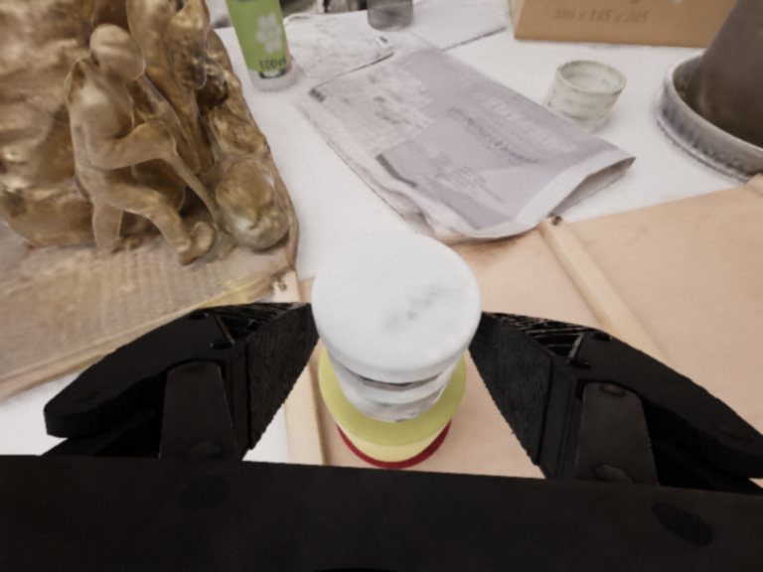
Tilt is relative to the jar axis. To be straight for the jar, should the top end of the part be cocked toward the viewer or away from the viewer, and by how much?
Toward the viewer, 6°

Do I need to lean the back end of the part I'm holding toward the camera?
Yes.

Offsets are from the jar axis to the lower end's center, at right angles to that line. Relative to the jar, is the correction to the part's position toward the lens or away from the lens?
Toward the lens

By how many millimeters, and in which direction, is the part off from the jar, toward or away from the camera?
0.8 mm away from the camera
